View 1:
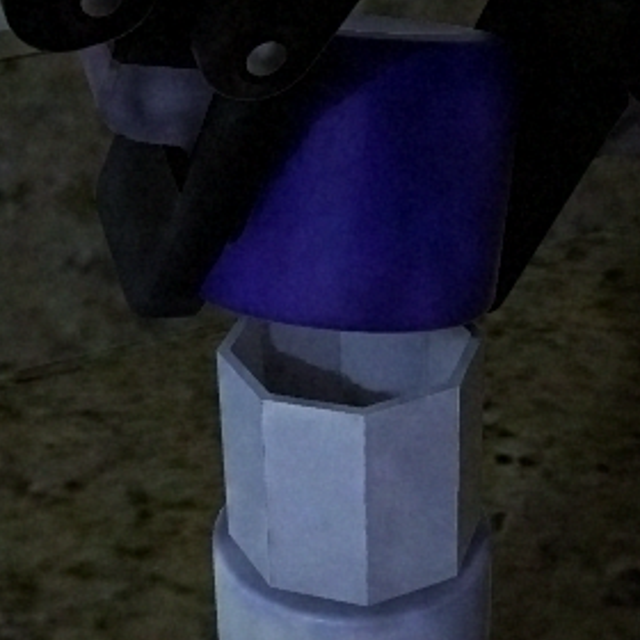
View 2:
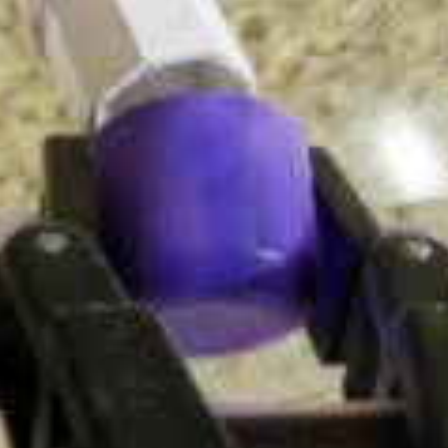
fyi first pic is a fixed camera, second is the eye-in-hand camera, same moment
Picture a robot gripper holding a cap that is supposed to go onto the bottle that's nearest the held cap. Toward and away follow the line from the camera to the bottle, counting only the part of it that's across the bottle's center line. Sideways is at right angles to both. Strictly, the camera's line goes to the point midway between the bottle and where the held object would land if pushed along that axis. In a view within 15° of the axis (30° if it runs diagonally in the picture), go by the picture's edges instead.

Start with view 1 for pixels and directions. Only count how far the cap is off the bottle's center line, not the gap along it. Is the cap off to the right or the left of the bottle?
It's off to the left.
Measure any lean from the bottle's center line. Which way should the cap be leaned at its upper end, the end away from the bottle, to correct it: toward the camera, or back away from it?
Toward the camera
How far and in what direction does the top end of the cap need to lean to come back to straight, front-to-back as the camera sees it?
16.9° toward the camera
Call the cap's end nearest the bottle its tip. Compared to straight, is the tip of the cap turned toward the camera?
Yes
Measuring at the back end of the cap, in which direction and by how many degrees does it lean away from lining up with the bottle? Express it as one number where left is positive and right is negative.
-6.2°
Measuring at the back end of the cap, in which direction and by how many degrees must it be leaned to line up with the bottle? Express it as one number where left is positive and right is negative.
+6.2°
